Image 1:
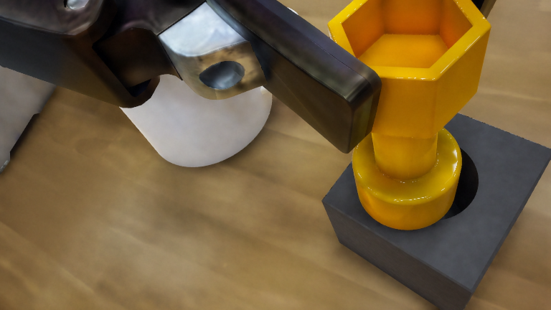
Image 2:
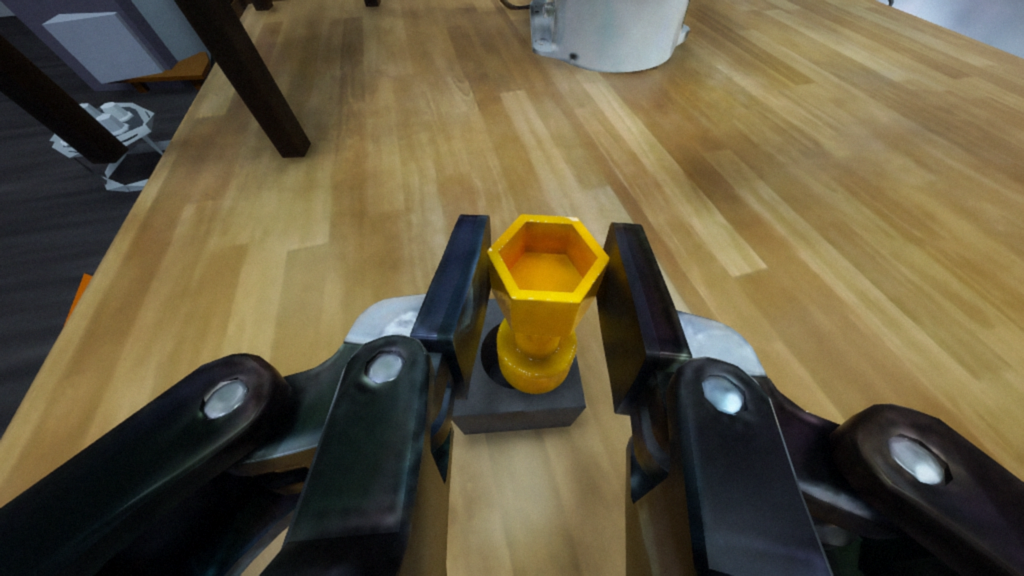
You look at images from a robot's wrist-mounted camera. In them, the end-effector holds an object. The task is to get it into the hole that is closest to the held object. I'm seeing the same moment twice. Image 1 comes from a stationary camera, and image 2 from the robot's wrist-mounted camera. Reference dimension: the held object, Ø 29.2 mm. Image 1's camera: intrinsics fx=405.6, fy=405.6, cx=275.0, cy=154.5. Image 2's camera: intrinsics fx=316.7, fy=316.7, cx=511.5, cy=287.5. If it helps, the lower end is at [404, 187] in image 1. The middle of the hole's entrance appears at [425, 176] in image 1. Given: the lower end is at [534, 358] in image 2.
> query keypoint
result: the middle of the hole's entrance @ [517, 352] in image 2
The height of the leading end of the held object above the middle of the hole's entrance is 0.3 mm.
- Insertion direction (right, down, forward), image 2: [0.01, 0.54, 0.84]
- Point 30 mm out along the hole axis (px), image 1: [428, 121]
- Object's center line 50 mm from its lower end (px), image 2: [542, 293]
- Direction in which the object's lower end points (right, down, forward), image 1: [0.27, 0.51, 0.82]
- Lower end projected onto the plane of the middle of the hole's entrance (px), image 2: [534, 358]

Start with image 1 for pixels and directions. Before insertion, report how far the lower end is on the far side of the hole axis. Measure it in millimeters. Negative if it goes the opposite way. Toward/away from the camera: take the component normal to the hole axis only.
-4
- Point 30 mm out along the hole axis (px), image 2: [517, 318]
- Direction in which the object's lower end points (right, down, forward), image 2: [0.01, 0.55, 0.84]
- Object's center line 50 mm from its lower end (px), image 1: [403, 84]

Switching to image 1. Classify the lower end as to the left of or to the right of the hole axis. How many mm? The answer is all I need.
Left, 6 mm

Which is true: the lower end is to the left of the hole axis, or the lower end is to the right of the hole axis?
Left

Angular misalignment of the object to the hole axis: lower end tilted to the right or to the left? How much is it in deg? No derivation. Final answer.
0°
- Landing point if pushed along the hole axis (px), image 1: [404, 188]

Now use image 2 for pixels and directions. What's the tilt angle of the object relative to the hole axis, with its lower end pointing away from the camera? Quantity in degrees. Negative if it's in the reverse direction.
0

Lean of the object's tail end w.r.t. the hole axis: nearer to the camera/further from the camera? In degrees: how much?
0°

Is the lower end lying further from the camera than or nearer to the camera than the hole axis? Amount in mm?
Nearer, 2 mm

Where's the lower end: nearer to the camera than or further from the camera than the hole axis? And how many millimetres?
Nearer, 2 mm
